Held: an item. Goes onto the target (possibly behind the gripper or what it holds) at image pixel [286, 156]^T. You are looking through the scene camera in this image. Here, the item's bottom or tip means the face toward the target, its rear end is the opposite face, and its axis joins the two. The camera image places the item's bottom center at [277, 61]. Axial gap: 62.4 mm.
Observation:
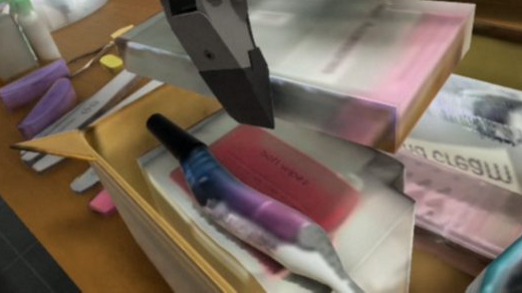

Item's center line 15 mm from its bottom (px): [272, 31]
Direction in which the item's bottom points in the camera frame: [0.21, 0.79, 0.58]
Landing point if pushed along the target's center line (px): [292, 159]
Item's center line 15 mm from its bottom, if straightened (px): [272, 31]
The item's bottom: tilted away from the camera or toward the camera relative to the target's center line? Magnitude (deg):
0°
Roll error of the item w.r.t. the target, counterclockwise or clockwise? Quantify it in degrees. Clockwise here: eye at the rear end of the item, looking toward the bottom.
Counterclockwise, 13°
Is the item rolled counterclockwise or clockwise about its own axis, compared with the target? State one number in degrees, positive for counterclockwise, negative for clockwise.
13
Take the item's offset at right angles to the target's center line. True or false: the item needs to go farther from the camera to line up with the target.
True
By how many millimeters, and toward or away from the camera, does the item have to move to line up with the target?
2.6 mm away from the camera.
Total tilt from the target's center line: 0°
